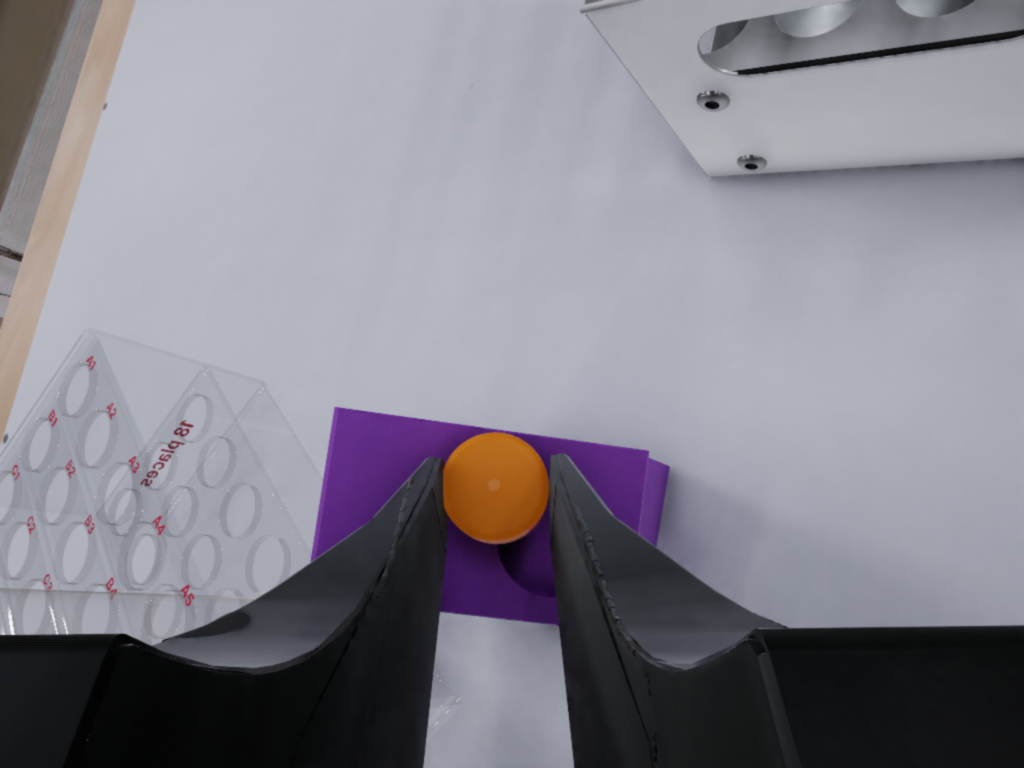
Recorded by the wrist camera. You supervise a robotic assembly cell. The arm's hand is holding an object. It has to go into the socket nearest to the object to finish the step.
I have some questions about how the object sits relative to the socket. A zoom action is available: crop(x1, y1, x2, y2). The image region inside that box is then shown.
crop(250, 270, 640, 660)
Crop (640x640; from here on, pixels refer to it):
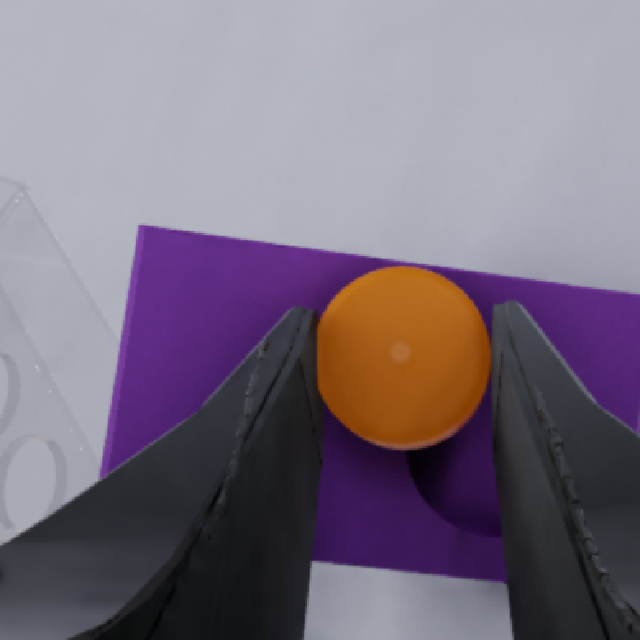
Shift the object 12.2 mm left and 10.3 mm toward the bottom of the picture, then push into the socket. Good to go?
No. That move goes the wrong way. Tilt the object's rear end 7.7° right and 11.1° toward the bottom of the picture, pivoting on its leading end. Move the object 12.2 mm right and 10.3 mm toward the bottom of the picture. Then guide it straight in.
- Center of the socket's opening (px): [498, 442]
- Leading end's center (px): [405, 363]
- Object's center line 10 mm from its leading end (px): [400, 353]
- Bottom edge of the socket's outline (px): [499, 537]
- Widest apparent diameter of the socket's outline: 189 px
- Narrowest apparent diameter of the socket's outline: 183 px
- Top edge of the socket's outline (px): [498, 348]
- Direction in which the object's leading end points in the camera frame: [0.03, 0.25, 0.97]
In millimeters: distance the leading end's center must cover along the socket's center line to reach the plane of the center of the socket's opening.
Hard to tell when looking along the axis: probably 0 to 15 mm. A look from the side would help.
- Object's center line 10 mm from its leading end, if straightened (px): [412, 370]
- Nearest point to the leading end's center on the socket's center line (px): [502, 445]
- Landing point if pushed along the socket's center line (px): [403, 361]
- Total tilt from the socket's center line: 13.6°
